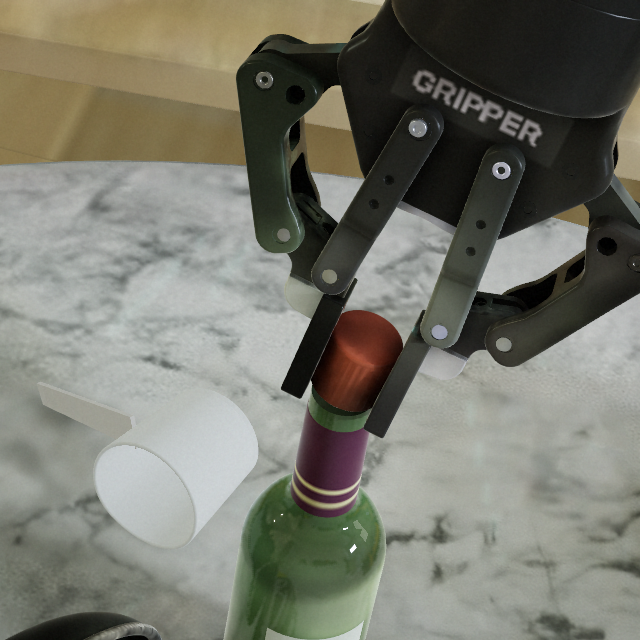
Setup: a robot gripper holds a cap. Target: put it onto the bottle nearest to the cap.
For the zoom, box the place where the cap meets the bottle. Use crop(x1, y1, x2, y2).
crop(250, 300, 400, 450)
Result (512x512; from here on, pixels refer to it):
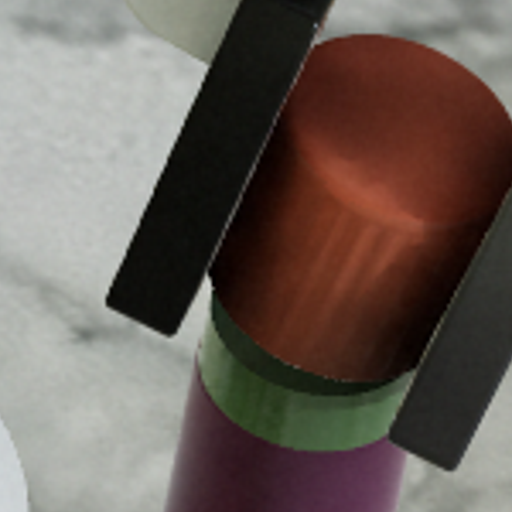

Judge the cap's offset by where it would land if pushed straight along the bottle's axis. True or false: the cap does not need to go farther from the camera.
False

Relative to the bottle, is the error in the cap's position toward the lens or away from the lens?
Toward the lens

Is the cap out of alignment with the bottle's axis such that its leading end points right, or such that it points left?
left
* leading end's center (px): (327,282)
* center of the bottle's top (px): (319,313)
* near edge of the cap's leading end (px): (309,375)
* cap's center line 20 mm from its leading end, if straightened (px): (358,129)
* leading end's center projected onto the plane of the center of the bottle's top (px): (318,326)
